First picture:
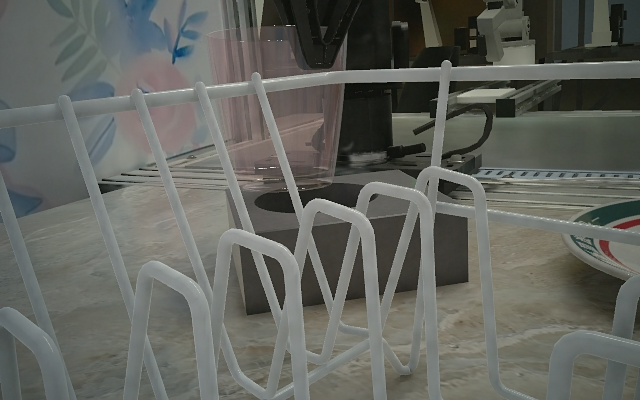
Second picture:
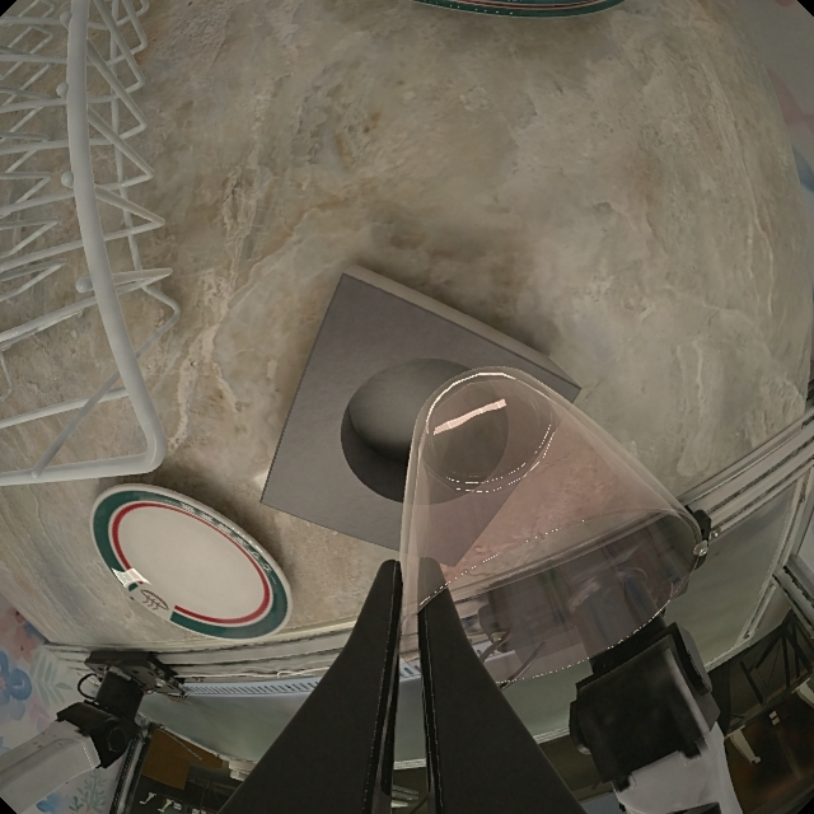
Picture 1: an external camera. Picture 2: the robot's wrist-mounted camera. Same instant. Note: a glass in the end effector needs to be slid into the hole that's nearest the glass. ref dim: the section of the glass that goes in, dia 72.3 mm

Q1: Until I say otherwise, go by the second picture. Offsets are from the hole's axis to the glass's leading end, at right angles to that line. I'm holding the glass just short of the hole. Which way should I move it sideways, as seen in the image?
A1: Left.

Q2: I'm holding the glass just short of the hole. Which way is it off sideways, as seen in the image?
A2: Right.

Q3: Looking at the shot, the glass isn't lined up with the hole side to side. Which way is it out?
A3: Right

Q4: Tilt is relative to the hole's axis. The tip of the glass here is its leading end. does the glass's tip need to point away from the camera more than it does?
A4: yes

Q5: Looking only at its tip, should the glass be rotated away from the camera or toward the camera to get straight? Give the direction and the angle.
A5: Away from the camera, 5°

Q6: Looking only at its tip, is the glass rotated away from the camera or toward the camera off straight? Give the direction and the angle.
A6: Toward the camera, 5°
